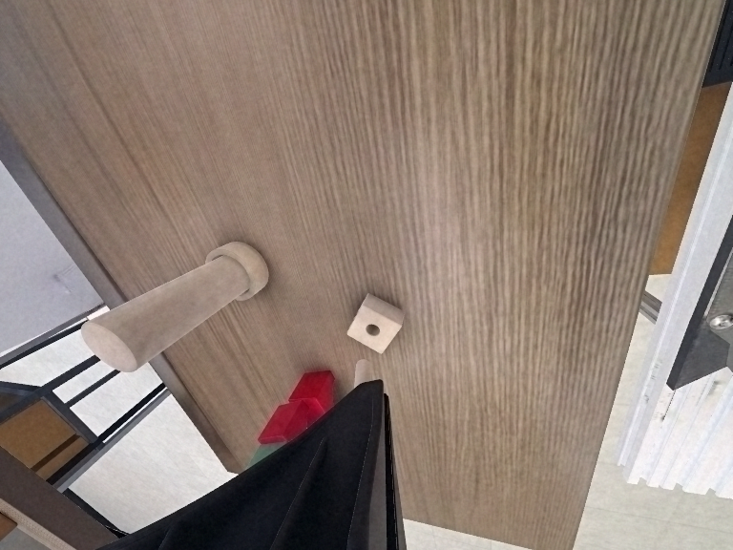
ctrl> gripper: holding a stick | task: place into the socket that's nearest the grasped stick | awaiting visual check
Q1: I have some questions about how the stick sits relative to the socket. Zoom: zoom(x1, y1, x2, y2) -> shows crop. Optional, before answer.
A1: zoom(320, 310, 420, 410)
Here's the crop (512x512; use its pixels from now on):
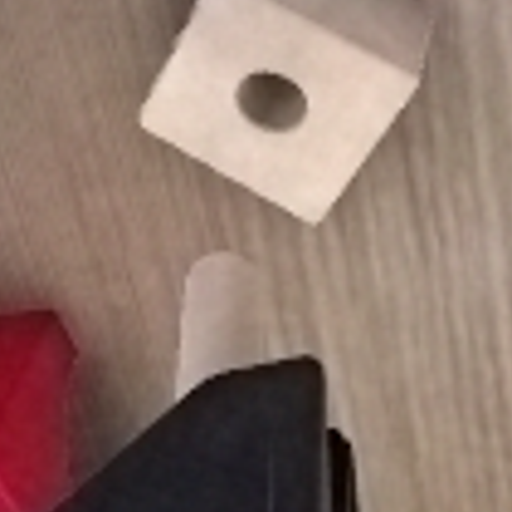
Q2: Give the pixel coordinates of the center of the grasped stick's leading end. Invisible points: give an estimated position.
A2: (224, 281)
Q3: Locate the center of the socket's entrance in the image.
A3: (270, 103)
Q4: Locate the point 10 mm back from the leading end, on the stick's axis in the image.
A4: (221, 346)
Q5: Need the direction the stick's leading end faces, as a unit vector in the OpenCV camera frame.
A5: [0.02, -0.36, 0.93]
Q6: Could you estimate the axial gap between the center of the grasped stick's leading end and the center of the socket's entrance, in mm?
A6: 23.0
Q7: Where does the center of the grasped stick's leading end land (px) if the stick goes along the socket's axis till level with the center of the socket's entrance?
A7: (270, 150)
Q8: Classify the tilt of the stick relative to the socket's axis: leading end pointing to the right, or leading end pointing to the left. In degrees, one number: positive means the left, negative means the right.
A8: +12
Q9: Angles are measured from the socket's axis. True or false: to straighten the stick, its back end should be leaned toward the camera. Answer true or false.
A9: false
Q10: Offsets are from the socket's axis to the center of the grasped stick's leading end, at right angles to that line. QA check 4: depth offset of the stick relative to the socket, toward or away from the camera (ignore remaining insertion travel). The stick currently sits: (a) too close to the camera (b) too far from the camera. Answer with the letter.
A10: b
